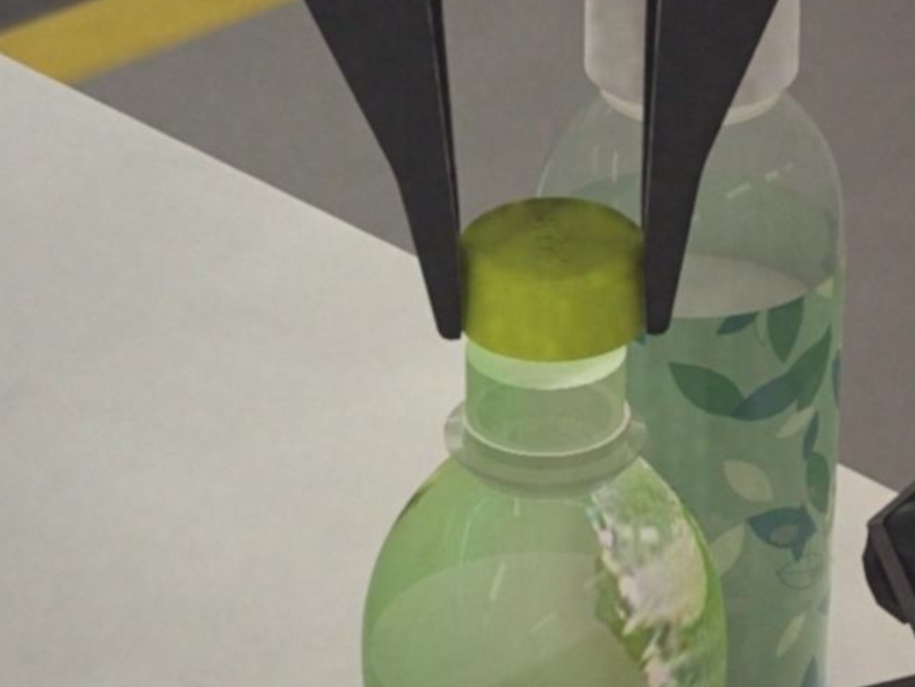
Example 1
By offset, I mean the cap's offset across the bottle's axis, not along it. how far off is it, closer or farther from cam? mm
closer, 1.7 mm
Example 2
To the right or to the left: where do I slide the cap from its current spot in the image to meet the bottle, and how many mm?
To the left, 1.2 mm
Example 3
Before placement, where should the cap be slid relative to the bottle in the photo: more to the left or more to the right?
It should be slid more to the left.
